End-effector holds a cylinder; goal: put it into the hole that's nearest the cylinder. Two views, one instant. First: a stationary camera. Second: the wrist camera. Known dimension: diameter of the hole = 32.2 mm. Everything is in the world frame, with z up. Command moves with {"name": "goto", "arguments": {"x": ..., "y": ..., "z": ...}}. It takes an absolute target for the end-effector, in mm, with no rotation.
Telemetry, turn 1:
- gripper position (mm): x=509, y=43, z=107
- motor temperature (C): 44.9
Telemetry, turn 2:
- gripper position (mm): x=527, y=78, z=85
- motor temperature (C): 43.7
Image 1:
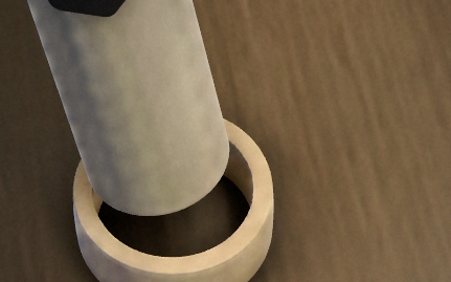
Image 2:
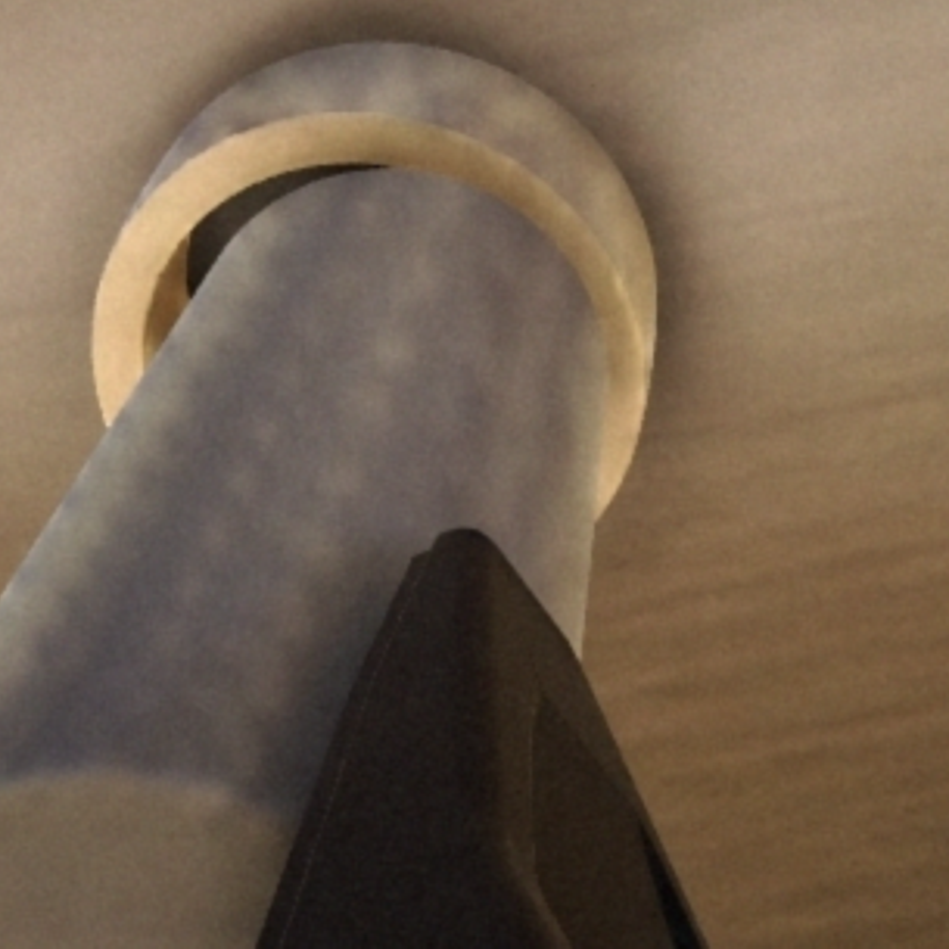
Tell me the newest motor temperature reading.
43.7 C
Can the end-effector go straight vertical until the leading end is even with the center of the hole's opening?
{"name": "goto", "arguments": {"x": 527, "y": 78, "z": 80}}
